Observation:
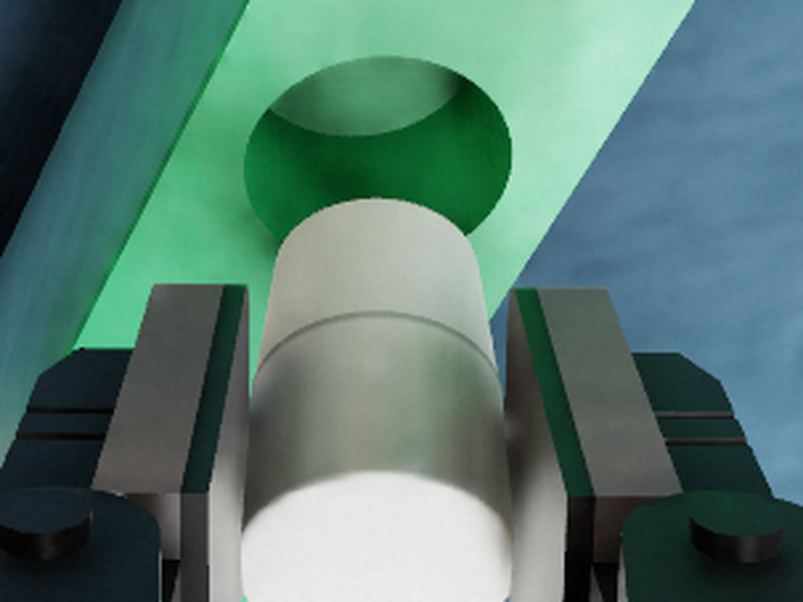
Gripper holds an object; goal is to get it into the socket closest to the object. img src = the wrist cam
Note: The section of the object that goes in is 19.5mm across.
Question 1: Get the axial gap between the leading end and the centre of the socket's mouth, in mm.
3.6 mm

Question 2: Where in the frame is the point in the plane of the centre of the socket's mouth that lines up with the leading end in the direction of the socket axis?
[372, 241]

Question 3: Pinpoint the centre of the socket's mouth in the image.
[378, 165]

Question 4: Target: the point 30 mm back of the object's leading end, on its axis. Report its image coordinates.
[376, 569]

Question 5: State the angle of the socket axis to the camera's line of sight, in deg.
39°

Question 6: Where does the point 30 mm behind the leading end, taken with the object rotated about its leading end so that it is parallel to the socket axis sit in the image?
[414, 554]

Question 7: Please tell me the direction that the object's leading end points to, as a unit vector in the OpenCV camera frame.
[-0.01, -0.62, 0.79]

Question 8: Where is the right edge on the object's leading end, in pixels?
[478, 262]

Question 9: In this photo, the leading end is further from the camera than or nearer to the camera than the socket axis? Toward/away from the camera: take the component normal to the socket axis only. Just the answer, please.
Further

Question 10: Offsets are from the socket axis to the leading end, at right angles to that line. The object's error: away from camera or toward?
Away from the camera.

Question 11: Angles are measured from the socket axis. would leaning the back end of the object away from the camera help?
no

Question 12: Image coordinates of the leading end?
[376, 270]

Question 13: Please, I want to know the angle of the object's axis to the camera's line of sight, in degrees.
45°

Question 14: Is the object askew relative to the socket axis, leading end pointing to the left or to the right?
Right
